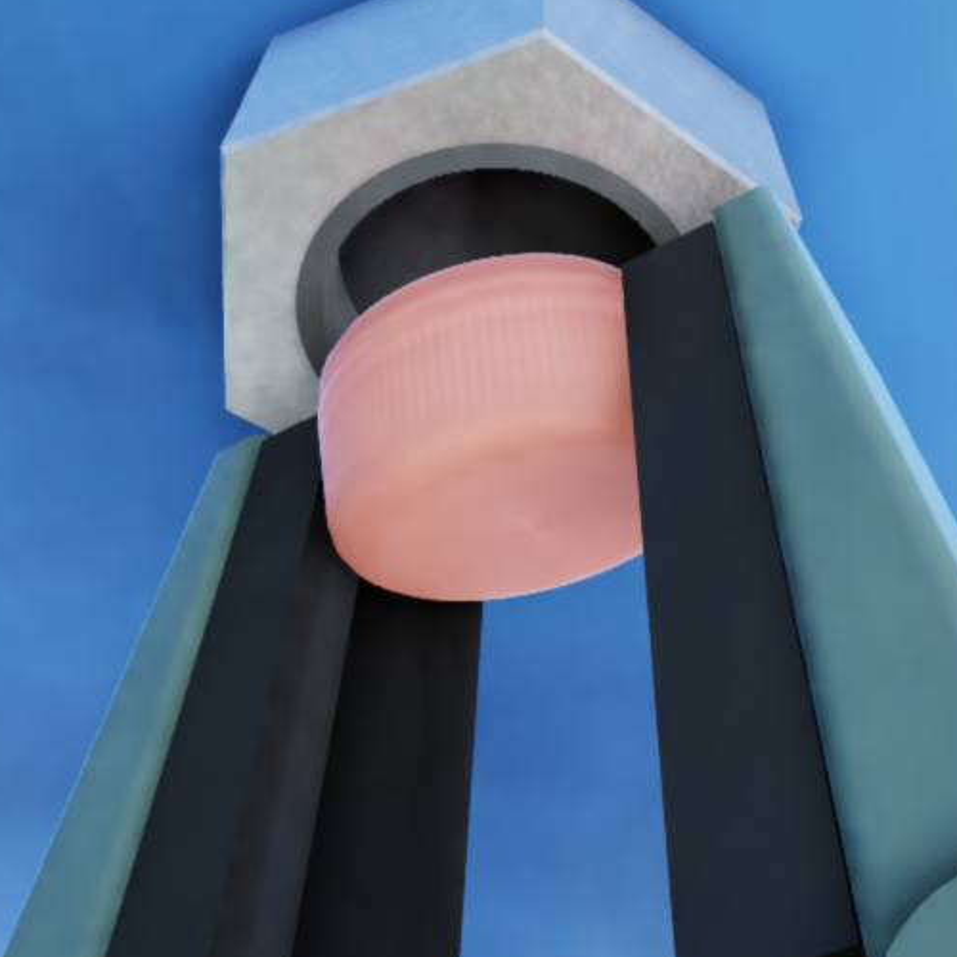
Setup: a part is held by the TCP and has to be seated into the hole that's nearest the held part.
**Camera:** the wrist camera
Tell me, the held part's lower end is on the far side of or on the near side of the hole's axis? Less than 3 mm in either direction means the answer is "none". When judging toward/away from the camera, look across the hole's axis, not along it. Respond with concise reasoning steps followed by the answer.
Leading end at (498, 355), hole at (501, 321)
Gap along the axis ≈ 7.2 mm
Pushed straight in, it lands at (500, 301)
Its miss has a component of 19.7 px to the near side
Scale that way ≈ 9.48 px/mm
Offset = 19.7 / 9.48 = 2.1 mm
Answer: none
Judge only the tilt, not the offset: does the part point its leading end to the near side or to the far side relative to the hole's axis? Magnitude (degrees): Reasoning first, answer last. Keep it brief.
Leading end at (498, 355)
10 mm back along its center line: (521, 467)
If it were straight, that would be at (493, 443)
The difference has a component of 29.0 px to the far side
At about 10.07 px/mm, that's 29.0 / 10.07 = 2.9 mm
Its rear end leans asin(2.9 / 10) = 17° that way, so its leading end points to the near side
Answer: Near side, 17°
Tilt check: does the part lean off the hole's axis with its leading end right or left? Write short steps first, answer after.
Leading end at (498, 355)
10 mm back along its center line: (521, 467)
If it were straight, that would be at (493, 443)
The difference has a component of 29.6 px right
At about 13.8 px/mm, that's 29.6 / 13.8 = 2.1 mm
Its rear end leans asin(2.1 / 10) = 12° that way, so its leading end points left
Answer: Left
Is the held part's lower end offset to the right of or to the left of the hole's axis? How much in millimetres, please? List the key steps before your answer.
Leading end at (498, 355), hole at (501, 321)
Gap along the axis ≈ 7.2 mm
Pushed straight in, it lands at (500, 301)
Its miss has a component of 1.9 px left
Scale that way ≈ 11.89 px/mm
Offset = 1.9 / 11.89 = 0.2 mm
Answer: Left, 0.2 mm
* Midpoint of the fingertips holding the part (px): (547, 435)
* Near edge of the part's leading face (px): (516, 243)
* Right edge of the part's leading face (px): (665, 332)
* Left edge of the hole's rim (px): (322, 313)
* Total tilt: 21°
